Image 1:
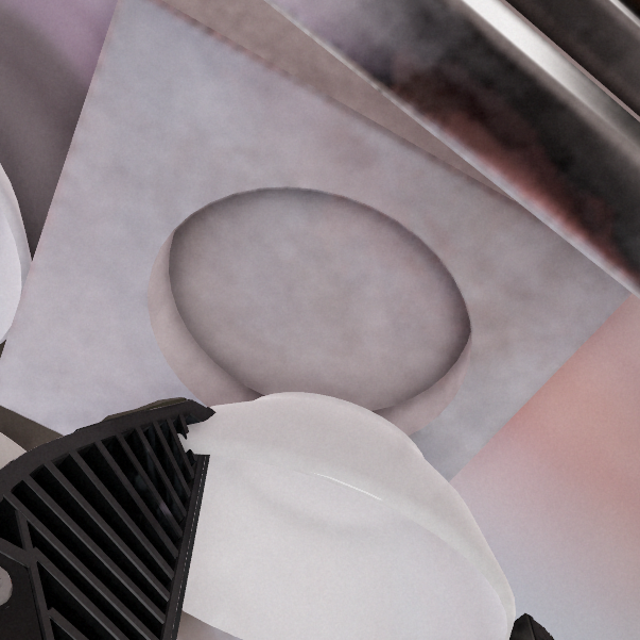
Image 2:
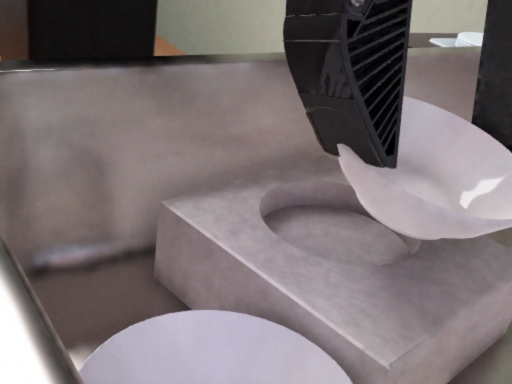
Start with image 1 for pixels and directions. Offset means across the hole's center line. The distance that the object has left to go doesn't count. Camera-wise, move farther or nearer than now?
Nearer

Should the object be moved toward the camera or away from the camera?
toward the camera

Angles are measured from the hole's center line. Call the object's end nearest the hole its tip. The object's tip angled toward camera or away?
toward

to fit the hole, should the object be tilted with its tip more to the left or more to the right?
left

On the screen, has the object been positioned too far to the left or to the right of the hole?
It has been positioned too far to the right.
